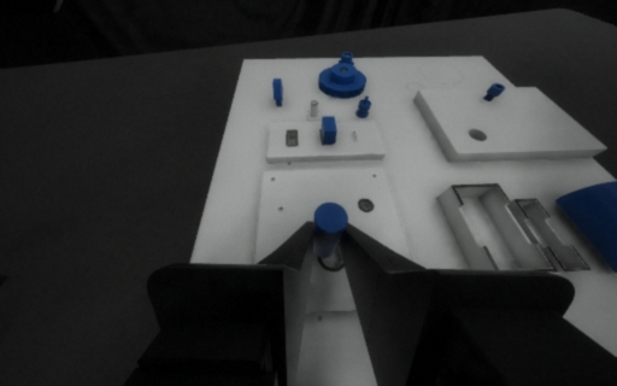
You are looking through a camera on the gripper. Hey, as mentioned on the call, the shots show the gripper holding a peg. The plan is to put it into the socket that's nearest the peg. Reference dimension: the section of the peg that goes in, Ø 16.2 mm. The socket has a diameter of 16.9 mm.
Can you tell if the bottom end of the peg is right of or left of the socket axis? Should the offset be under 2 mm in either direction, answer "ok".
Left

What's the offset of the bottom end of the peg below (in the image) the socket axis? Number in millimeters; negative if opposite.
-5.1

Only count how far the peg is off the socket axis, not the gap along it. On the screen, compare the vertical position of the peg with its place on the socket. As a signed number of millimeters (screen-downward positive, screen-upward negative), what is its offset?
-5.1 mm
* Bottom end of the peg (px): (323, 246)
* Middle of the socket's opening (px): (332, 255)
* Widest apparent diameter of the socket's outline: 26 px
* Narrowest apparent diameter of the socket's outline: 24 px
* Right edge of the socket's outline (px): (344, 255)
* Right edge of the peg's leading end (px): (335, 246)
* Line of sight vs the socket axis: 14 degrees
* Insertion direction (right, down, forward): [-0.01, 0.51, 0.86]
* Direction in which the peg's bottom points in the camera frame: [0.00, 0.53, 0.85]

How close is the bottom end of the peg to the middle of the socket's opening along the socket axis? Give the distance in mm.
Hard to tell when looking along the axis: probably 0 to 13 mm. A side view would settle it.
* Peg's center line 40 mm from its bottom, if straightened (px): (329, 226)
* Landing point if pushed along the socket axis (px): (323, 247)
